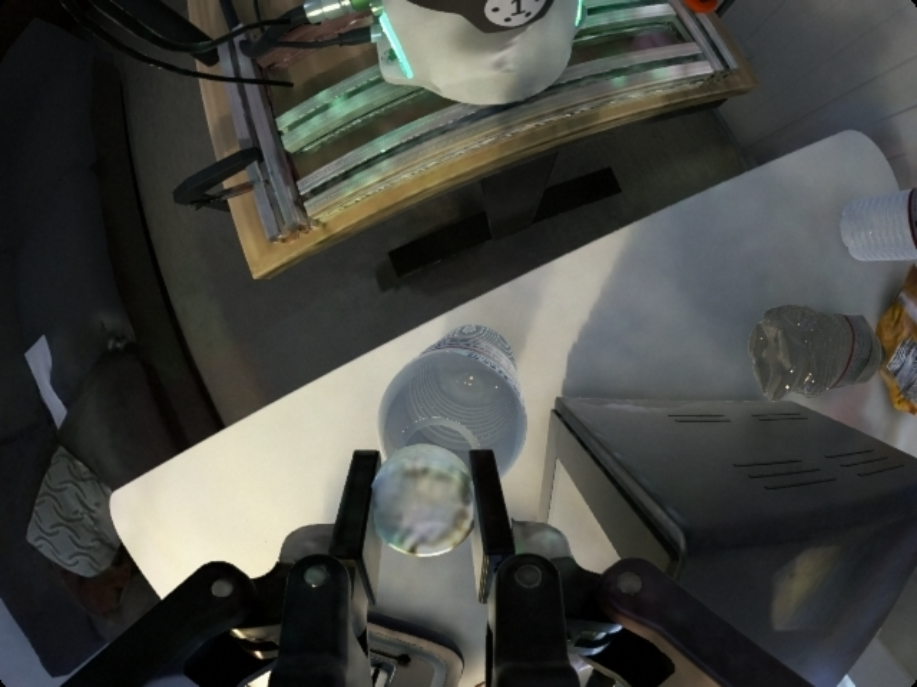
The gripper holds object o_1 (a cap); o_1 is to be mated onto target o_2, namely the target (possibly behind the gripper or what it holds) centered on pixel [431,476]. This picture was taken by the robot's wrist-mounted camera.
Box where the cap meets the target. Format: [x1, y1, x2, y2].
[360, 370, 530, 540]
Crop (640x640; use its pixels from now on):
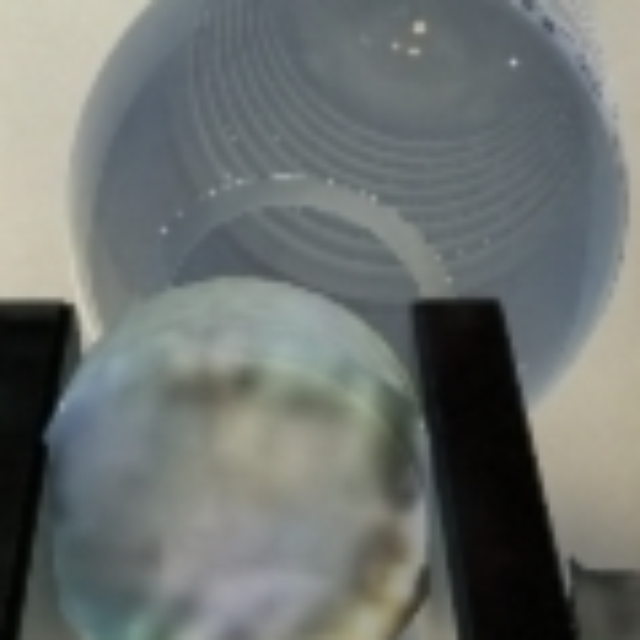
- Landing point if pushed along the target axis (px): (271, 377)
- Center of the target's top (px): (268, 402)
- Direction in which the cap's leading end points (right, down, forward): [-0.07, 0.02, 1.00]
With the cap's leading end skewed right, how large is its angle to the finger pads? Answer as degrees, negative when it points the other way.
0
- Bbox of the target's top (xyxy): [124, 266, 415, 527]
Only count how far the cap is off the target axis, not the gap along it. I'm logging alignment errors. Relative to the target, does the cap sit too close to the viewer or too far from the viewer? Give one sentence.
It sits too close to the viewer.
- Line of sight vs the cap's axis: 21°
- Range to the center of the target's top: 12.2 cm
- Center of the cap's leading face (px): (240, 457)
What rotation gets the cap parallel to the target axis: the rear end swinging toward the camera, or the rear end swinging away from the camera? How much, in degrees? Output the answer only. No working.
Away, 11°
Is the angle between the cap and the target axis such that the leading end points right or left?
Left
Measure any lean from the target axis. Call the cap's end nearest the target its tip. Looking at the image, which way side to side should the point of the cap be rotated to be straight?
Right
